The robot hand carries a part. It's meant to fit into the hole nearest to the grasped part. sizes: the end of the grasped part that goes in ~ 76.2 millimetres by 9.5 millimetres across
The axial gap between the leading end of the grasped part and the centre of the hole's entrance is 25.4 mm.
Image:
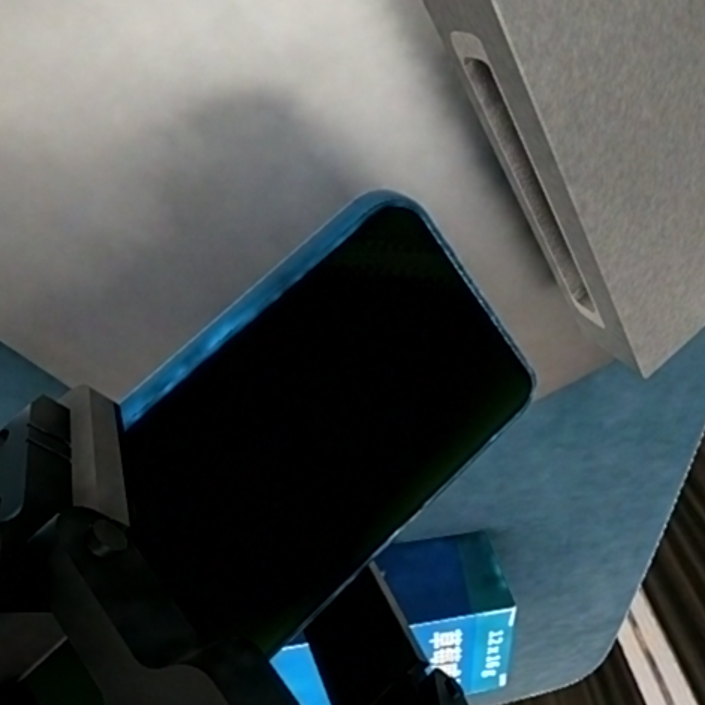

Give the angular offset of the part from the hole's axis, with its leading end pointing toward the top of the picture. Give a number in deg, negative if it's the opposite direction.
3

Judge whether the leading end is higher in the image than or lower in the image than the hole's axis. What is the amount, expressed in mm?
lower, 7.5 mm
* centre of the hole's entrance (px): [539, 205]
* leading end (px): [480, 294]
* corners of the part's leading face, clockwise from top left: [398, 184], [418, 194], [543, 379], [524, 363]
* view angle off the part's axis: 80 deg
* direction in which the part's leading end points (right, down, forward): [0.72, -0.68, 0.14]
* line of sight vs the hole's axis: 70 deg
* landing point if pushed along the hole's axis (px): [559, 228]
